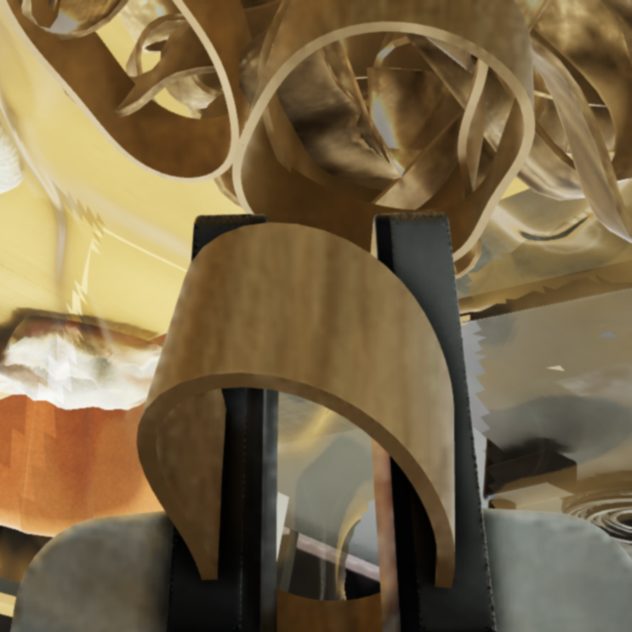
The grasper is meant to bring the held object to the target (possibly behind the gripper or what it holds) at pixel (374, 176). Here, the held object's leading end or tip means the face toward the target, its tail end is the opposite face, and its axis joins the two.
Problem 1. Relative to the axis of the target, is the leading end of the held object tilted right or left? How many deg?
7° left
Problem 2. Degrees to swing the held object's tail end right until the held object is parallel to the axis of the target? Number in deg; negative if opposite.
-7
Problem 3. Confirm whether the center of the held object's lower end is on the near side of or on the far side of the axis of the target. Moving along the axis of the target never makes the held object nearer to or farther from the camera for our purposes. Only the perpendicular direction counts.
near side
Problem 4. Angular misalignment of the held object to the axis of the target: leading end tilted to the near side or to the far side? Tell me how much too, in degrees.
16° to the far side
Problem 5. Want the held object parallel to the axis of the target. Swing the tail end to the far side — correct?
yes
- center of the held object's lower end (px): (325, 465)
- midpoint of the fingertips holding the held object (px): (321, 272)
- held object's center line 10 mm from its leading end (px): (322, 573)
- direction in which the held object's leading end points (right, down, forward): [0.05, -0.72, 0.70]
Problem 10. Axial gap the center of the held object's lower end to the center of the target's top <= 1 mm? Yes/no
no
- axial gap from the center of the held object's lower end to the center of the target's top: 40.1 mm
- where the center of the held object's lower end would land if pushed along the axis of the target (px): (383, 128)
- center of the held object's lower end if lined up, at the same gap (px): (320, 492)
